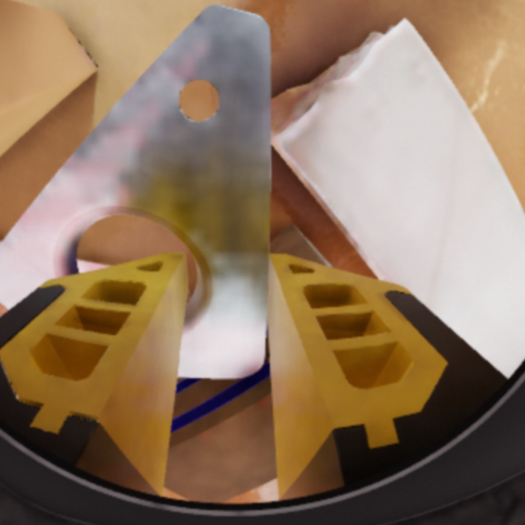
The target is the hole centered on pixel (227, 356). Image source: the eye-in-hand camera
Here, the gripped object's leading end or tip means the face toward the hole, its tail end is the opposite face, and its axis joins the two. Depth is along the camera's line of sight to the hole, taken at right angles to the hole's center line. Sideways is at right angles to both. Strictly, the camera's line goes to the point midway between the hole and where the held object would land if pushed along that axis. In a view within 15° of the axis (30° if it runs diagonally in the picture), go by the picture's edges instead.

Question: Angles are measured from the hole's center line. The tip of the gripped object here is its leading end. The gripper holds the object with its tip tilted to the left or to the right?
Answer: The tip is tilted to the right.
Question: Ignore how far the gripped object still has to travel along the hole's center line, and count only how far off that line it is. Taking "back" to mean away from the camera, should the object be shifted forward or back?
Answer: back
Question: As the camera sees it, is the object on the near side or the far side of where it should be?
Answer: the near side
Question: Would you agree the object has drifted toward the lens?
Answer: Yes
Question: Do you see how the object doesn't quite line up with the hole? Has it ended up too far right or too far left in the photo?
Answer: It's ended up too far right.
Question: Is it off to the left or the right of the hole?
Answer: right
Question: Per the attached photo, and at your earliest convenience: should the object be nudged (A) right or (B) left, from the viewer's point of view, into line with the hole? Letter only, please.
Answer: B
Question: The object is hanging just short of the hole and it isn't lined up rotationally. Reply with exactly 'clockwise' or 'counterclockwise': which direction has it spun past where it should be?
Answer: clockwise
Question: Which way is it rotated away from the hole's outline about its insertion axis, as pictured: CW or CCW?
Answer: CW
